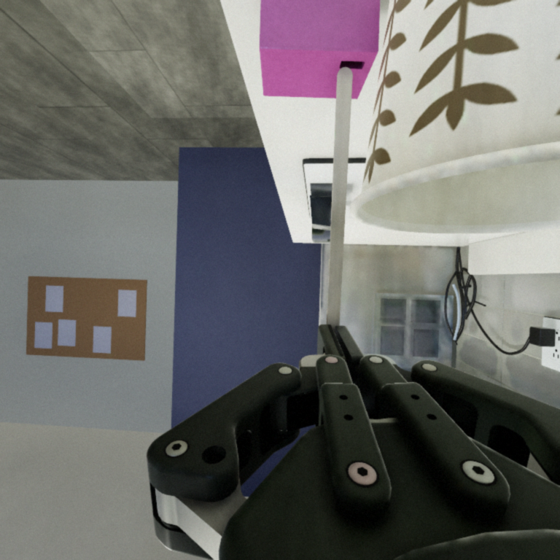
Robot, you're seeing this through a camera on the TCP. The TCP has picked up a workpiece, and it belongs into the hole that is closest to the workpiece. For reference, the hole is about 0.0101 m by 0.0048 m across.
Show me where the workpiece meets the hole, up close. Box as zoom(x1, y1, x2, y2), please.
zoom(310, 30, 420, 140)
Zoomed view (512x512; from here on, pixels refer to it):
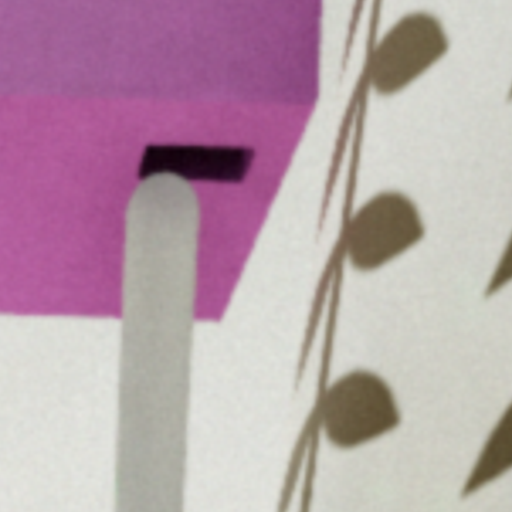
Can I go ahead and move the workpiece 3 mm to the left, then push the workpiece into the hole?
No. That move goes the wrong way. Tilt the workpiece's rear end 14.0° toward the viewer, pivoting on its leading end. Shift the workpiece 3 mm to the right. Then slide it straight in.
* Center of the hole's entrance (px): (195,163)
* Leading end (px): (164,174)
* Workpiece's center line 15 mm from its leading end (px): (155,353)
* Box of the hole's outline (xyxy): [136, 144, 257, 182]
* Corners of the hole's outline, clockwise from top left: (146,144), (257,147), (243,182), (136,178)
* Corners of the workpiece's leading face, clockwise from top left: (136,170), (196,172), (192,177), (133,176)
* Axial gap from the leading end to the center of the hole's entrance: 1 mm
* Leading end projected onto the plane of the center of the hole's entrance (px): (165,159)
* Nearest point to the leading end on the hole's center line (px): (195,178)
